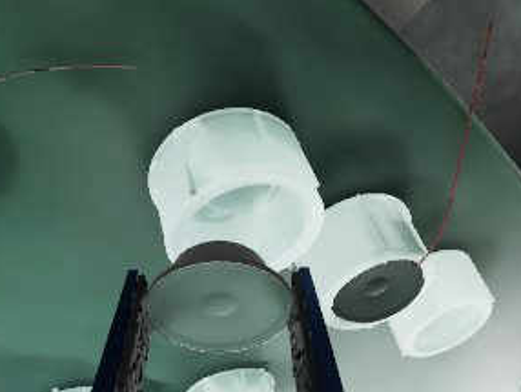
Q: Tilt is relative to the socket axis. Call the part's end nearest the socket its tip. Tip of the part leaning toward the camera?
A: No
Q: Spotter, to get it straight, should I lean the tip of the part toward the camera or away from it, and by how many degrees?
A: Toward the camera, 6°
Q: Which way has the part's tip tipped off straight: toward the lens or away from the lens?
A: Away from the lens, by 6°.
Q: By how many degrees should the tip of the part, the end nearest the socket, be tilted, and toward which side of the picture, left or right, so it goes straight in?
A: 11° to the left
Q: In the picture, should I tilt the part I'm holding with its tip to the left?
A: Yes
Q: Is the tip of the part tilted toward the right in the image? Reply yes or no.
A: yes
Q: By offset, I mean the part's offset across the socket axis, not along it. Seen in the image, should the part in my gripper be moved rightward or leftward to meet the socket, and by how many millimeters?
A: Rightward, 13.8 mm
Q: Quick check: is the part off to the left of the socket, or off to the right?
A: It's off to the left.
